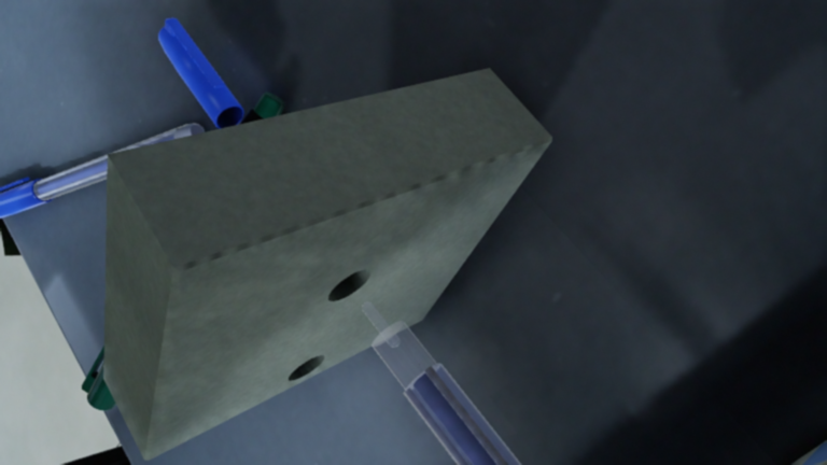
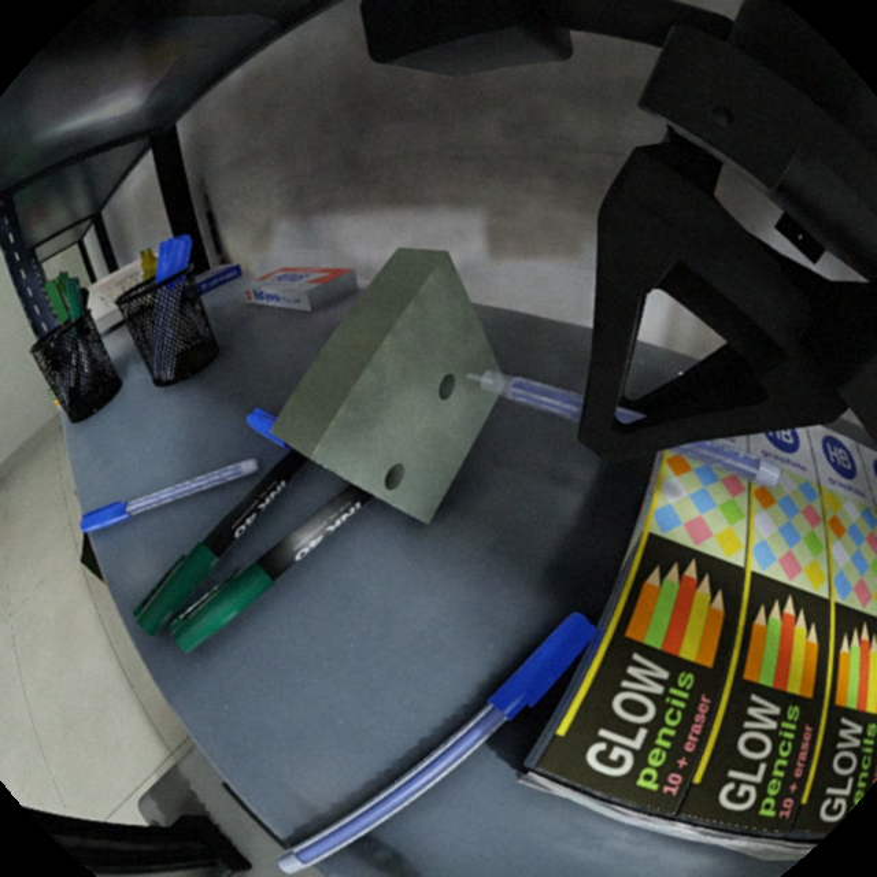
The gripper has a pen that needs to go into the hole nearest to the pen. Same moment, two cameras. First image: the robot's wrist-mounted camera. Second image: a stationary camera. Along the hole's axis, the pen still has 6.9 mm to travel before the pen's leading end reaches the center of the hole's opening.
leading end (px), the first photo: (364, 303)
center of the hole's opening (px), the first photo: (349, 285)
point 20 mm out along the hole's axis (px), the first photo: (404, 364)
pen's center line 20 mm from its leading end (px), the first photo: (427, 384)
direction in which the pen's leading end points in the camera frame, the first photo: [-0.61, -0.71, 0.35]
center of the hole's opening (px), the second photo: (447, 387)
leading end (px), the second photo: (467, 375)
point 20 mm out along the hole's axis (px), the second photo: (493, 402)
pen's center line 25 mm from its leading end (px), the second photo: (530, 393)
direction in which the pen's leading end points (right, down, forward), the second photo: [-0.83, -0.31, 0.46]
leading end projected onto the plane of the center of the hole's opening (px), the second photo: (451, 370)
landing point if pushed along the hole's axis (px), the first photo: (345, 275)

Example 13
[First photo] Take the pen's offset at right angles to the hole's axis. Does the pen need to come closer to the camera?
No.

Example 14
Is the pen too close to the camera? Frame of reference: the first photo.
Yes.

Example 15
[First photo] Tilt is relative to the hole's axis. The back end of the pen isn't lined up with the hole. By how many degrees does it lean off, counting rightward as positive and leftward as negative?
+2.9°

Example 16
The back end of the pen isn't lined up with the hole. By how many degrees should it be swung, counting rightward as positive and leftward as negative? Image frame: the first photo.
-2.9°

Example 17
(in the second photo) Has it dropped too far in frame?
No

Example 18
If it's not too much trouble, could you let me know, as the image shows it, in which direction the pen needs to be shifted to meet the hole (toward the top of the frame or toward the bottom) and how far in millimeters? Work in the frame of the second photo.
Toward the bottom of the frame, 6 mm
